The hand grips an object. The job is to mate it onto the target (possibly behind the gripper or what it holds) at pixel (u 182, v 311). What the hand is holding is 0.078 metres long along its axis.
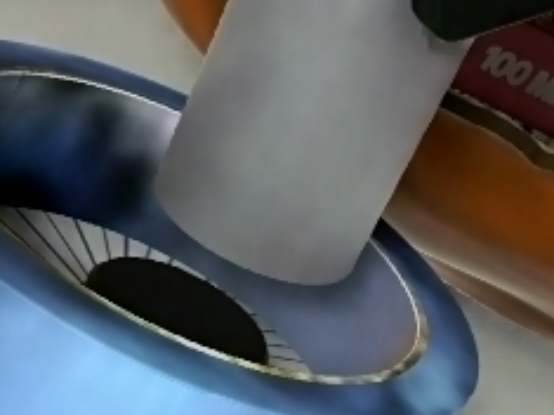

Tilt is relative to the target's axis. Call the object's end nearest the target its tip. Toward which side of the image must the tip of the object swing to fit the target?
Left
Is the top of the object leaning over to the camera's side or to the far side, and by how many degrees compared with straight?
To the camera's side, 4 degrees.
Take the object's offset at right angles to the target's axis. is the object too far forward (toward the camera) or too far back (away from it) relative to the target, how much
too far back, 5.0 mm
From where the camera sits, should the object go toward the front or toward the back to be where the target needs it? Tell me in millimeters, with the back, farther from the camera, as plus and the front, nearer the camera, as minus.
-5.0 mm
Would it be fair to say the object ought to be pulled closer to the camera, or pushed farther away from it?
pulled
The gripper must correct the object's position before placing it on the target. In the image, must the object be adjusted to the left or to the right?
To the left
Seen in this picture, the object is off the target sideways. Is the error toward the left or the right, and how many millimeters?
Toward the right, 3.1 mm
